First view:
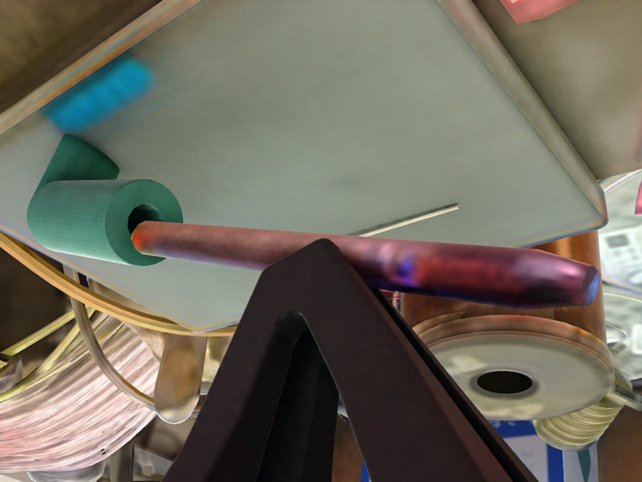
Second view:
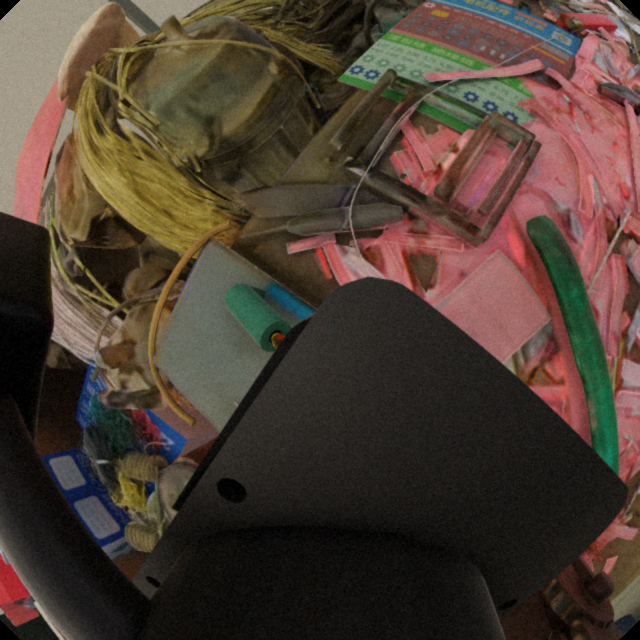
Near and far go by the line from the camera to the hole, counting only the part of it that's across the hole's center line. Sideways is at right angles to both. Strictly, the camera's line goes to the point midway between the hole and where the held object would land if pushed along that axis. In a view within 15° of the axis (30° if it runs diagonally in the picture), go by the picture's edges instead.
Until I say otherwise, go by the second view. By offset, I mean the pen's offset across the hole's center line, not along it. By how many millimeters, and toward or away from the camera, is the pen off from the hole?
4.8 mm toward the camera.
